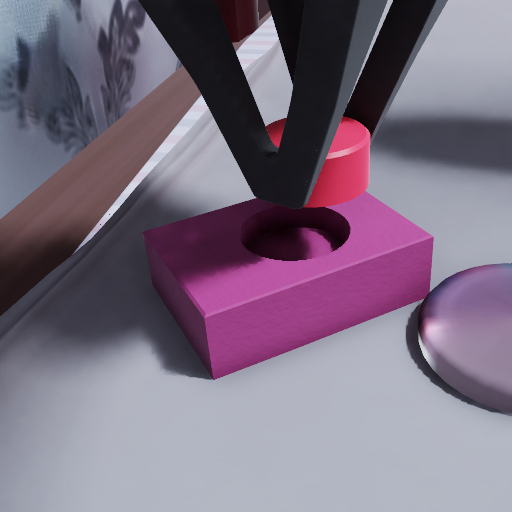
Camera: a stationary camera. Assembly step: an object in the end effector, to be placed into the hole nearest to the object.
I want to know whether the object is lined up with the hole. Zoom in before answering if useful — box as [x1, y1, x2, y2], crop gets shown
[120, 0, 430, 310]
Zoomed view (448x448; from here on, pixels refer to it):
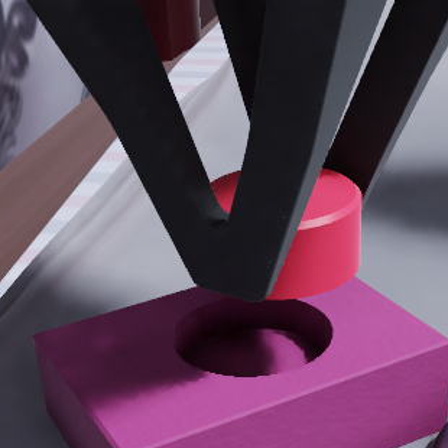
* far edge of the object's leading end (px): (277, 229)
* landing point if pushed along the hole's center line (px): (282, 334)
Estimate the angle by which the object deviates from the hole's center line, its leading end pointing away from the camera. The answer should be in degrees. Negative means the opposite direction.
0
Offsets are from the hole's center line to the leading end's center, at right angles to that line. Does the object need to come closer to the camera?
No.
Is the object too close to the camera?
Yes.
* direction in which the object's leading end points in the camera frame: [0.07, 0.84, 0.53]
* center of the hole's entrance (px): (252, 332)
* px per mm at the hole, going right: 5.0
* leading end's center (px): (279, 262)
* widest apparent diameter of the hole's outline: 161 px
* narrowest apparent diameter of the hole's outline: 82 px
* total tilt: 1 degree
